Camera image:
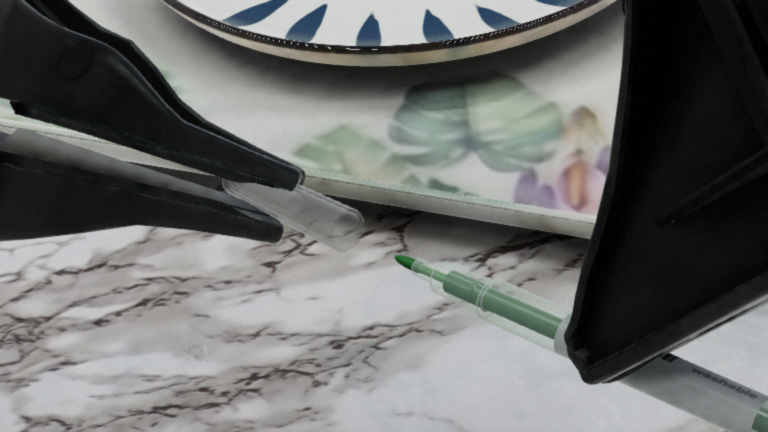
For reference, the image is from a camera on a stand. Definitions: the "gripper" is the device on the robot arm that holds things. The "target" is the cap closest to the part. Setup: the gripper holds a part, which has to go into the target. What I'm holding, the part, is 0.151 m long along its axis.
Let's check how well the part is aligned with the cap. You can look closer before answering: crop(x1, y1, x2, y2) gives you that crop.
crop(280, 130, 480, 330)
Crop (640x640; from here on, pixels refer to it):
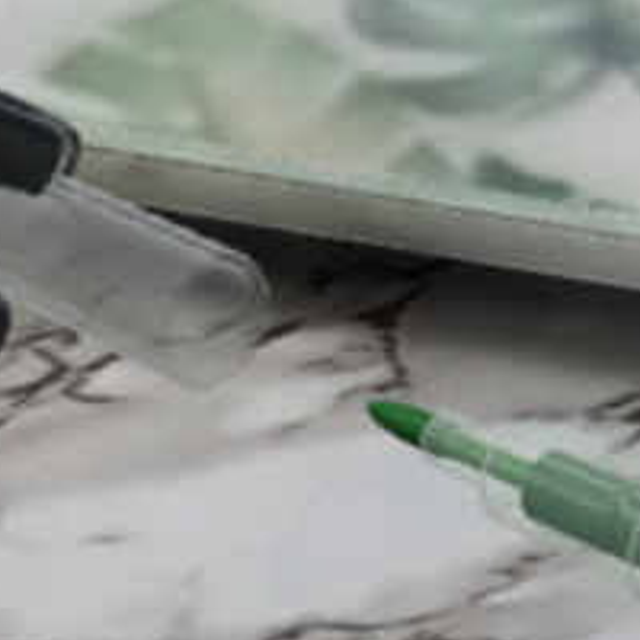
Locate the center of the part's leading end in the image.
(366, 405)
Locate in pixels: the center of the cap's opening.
(214, 322)
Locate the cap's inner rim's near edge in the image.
(178, 304)
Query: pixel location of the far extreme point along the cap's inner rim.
(251, 340)
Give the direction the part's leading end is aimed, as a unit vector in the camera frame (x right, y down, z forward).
[-0.76, -0.33, 0.56]
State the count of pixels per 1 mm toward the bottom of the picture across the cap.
14.0
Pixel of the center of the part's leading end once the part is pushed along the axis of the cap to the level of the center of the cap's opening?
(210, 327)
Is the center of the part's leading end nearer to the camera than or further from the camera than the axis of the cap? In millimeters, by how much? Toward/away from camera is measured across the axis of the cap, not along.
0.2 mm nearer
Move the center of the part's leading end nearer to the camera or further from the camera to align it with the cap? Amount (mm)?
0.2 mm further
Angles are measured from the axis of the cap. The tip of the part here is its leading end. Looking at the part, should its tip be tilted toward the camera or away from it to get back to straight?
away
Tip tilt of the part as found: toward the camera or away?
As found, the tip is tilted 8.2° toward the camera.
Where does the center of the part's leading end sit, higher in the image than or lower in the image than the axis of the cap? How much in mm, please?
0.5 mm lower
